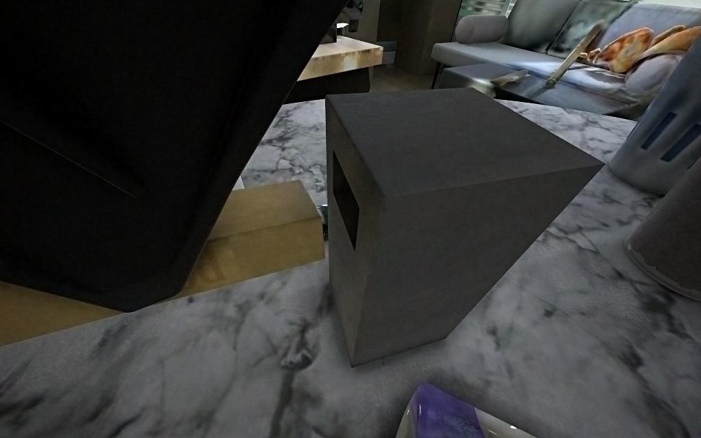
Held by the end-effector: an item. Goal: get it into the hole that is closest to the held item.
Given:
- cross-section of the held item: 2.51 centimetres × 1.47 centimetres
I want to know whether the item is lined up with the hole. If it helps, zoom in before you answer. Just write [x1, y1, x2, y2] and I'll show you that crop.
[170, 130, 420, 380]
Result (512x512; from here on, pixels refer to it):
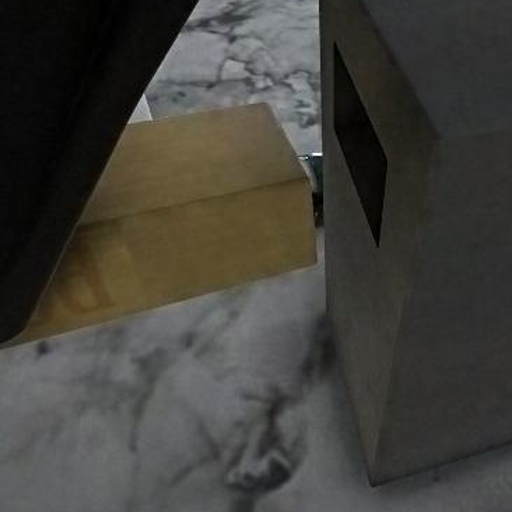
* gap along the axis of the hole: 10 mm
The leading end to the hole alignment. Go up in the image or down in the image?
up
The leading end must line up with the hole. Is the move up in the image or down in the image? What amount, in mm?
up, 4 mm
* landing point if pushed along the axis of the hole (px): (355, 166)
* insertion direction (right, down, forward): [0.96, -0.16, 0.23]
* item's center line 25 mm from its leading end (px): (111, 214)
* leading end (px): (291, 176)
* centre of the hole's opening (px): (355, 140)
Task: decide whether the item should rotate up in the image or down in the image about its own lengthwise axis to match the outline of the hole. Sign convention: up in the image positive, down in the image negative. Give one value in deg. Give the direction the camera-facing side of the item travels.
-13
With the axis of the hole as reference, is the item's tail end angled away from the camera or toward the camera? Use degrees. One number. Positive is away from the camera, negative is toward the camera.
-5
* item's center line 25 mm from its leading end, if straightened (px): (113, 205)
